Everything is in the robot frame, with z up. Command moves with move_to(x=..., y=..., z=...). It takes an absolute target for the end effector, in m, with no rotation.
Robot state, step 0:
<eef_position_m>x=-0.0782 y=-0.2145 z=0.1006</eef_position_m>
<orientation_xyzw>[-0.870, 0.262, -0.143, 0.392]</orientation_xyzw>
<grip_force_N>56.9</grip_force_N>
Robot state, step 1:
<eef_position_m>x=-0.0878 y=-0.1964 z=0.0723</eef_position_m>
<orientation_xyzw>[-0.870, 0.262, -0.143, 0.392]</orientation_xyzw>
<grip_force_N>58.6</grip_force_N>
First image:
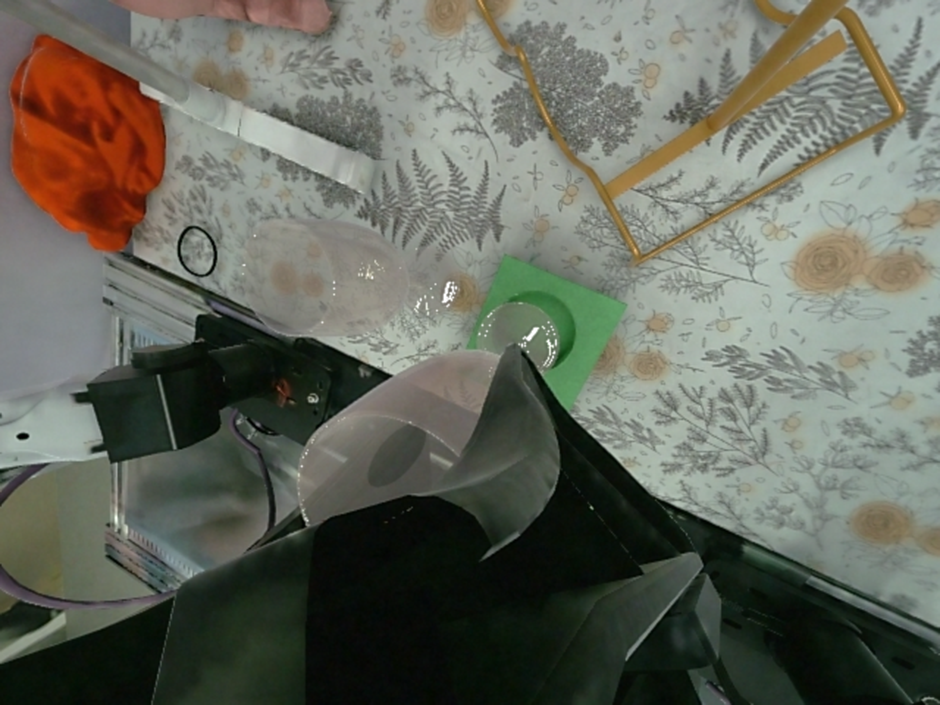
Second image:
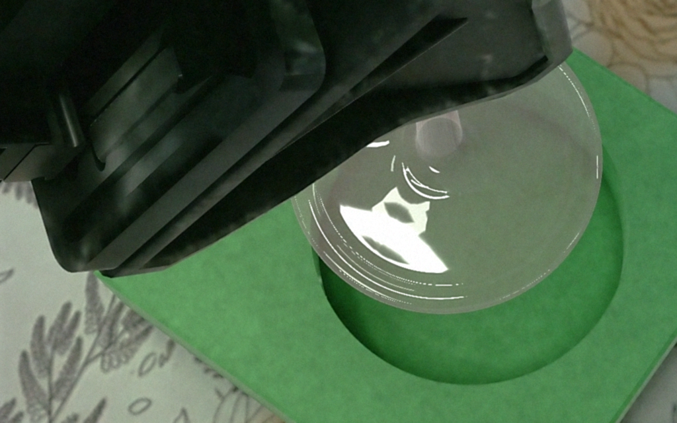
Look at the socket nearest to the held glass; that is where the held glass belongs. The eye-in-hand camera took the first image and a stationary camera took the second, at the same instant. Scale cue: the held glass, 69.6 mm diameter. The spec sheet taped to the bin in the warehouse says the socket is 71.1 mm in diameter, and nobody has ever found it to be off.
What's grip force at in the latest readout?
58.6 N
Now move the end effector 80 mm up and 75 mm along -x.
move_to(x=-0.1628, y=-0.1964, z=0.1523)
